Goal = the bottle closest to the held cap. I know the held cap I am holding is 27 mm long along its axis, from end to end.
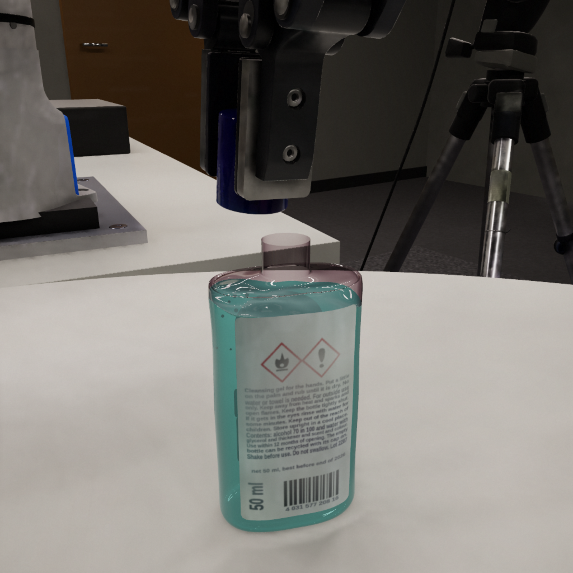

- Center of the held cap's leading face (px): (251, 203)
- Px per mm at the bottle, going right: 3.2
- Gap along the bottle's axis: 20 mm
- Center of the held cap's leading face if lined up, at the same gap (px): (286, 207)
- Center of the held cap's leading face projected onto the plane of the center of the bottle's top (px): (253, 265)
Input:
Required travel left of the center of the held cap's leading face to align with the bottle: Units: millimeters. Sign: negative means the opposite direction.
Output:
-10
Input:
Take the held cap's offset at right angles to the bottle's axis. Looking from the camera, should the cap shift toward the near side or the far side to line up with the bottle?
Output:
Near side
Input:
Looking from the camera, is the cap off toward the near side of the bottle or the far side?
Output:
Far side
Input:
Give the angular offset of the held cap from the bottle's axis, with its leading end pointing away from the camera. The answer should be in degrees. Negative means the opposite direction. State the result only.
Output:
+5
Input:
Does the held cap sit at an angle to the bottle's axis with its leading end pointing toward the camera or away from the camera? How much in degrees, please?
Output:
Away, 5°
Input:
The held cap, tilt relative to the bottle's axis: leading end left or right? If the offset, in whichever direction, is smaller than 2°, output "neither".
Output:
Left
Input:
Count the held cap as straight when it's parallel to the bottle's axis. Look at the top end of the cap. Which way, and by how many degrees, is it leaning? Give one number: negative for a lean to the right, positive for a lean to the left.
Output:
-6°
